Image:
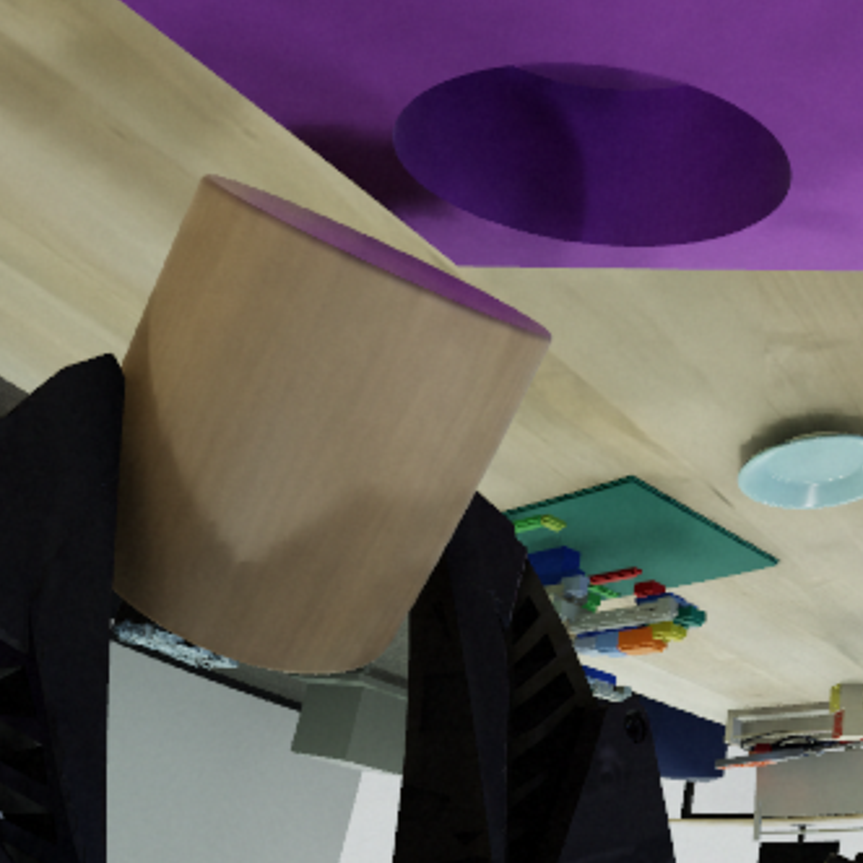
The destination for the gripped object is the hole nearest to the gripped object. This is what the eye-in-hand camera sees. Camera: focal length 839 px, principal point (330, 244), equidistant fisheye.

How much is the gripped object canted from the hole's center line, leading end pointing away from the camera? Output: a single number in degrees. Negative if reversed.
-19

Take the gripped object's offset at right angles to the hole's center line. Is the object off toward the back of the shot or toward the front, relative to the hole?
Toward the back

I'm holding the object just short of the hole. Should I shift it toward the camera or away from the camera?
I should shift it toward the camera.

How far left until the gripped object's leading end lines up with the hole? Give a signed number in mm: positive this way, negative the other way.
-29

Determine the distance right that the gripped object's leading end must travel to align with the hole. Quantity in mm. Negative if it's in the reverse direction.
29

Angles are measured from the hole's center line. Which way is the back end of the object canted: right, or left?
It's canted left.

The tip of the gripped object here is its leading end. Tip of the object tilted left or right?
Right

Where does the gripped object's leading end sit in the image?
(380, 251)

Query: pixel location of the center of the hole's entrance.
(590, 173)

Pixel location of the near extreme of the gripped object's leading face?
(330, 244)

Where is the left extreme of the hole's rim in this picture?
(392, 140)

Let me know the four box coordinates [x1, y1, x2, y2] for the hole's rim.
[392, 63, 790, 246]

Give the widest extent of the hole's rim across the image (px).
400 px

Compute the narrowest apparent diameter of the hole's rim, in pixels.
177 px

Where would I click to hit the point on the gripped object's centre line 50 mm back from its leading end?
(249, 528)

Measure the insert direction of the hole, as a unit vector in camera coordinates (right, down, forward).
[0.22, -0.93, 0.30]

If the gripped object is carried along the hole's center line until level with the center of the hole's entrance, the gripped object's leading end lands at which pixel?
(399, 158)

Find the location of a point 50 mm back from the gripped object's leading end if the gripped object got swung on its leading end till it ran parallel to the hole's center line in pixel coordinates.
(308, 579)

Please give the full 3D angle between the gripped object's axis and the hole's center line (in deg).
25°
